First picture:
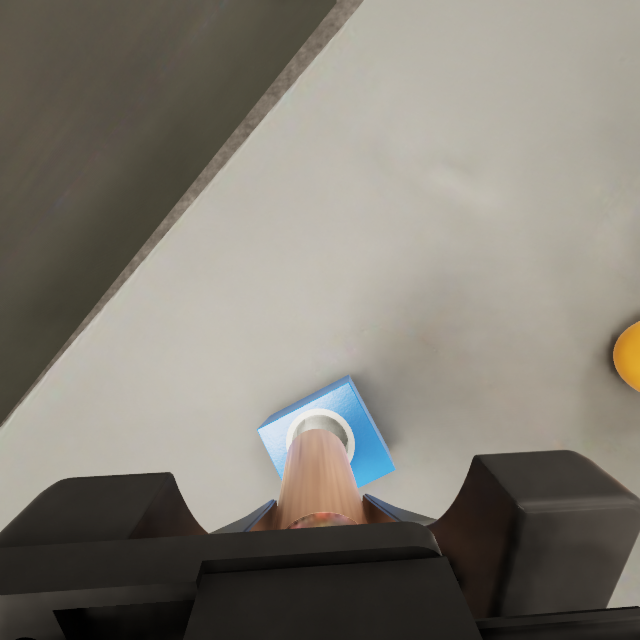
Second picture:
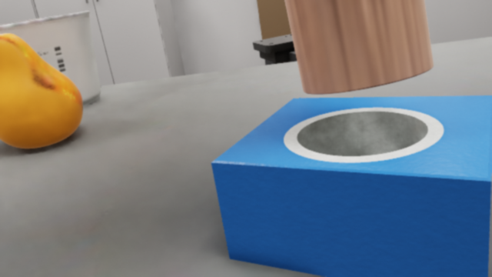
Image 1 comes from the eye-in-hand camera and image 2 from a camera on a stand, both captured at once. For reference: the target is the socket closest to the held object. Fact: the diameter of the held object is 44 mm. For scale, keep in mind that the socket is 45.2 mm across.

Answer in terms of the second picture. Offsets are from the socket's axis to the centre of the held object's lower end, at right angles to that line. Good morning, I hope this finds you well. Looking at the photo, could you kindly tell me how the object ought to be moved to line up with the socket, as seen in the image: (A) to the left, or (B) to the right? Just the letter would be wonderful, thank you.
A
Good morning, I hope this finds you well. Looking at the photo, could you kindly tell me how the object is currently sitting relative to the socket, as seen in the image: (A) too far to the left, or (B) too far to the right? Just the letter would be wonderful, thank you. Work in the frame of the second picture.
B
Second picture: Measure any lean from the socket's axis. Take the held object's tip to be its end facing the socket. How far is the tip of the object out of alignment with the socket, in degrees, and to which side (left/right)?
6 degrees, right
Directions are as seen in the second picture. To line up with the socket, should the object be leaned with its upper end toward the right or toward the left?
Its upper end should be leaned toward the right.
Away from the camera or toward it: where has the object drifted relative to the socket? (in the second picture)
Away from it
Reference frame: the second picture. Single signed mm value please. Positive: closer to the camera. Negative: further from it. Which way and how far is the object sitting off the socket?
-2.7
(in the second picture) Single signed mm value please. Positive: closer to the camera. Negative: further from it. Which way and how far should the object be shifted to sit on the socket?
2.7
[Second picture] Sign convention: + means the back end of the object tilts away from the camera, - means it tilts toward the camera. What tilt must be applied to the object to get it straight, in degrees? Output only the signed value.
-6
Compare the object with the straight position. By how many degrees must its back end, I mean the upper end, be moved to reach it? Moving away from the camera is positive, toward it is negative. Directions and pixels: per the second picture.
-6°
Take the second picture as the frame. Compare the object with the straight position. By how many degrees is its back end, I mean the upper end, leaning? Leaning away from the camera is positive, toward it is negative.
+6°
